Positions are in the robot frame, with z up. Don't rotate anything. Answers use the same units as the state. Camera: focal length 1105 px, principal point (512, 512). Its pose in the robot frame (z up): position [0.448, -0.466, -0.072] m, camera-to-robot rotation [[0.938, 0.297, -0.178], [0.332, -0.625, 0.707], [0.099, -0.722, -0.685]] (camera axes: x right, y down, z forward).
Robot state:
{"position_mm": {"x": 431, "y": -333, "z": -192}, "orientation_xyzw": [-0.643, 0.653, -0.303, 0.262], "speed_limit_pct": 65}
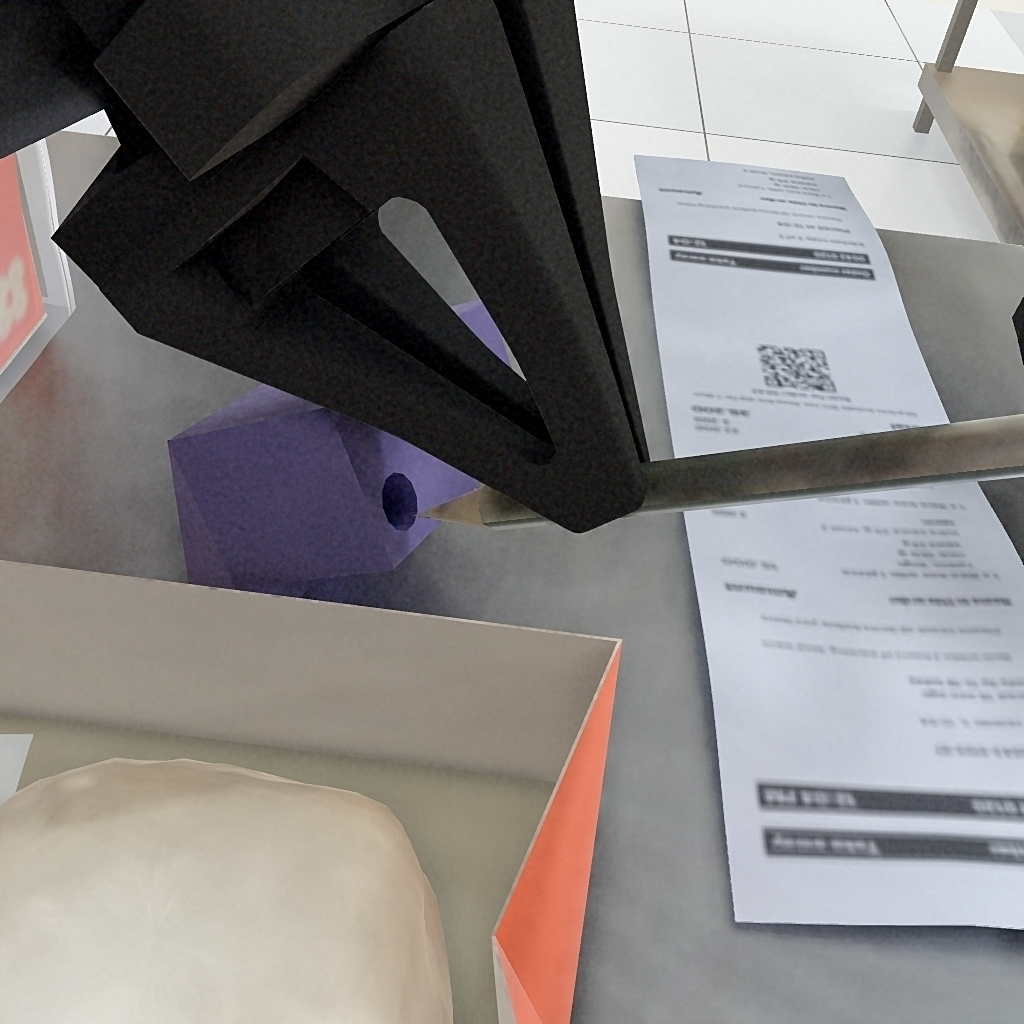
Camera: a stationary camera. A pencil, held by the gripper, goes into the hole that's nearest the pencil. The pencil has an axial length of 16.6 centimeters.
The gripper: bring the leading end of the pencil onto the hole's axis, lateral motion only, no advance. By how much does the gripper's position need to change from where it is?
{"x": -2, "y": 0, "z": 3}
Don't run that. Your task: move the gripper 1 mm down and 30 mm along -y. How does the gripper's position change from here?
{"x": 0, "y": -30, "z": -1}
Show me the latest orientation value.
[-0.643, 0.653, -0.303, 0.262]
